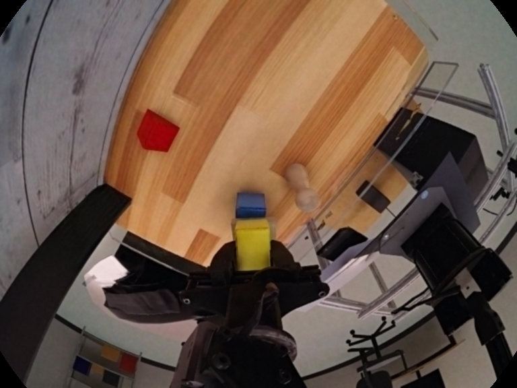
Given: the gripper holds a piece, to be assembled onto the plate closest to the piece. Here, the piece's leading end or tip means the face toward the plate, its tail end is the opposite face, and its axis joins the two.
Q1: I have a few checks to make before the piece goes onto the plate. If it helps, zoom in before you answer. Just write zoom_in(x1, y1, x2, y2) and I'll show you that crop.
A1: zoom_in(200, 210, 300, 310)
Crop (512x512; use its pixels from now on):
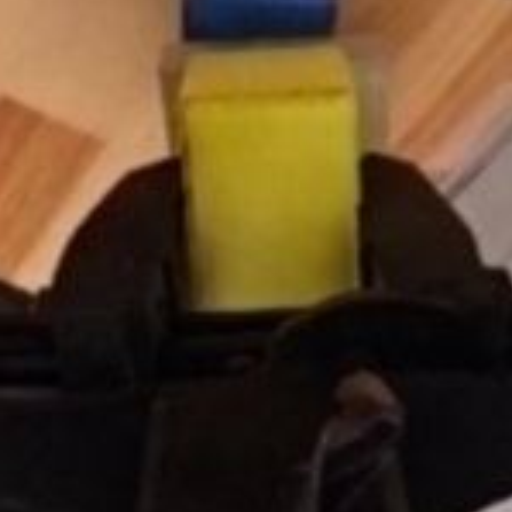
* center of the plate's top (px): (279, 156)
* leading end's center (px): (276, 203)
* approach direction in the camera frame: [-0.03, -0.51, 0.86]
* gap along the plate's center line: 12.5 mm
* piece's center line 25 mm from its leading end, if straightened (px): (278, 306)
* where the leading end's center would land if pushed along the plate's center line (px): (275, 157)

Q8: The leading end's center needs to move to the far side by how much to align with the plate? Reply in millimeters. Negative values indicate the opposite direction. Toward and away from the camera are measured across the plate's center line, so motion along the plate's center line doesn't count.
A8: -0.3

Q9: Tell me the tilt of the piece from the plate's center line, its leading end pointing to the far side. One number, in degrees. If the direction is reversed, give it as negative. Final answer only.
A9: 23

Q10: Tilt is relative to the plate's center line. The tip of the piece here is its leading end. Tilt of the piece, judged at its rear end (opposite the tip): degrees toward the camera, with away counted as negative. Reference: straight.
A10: 23°
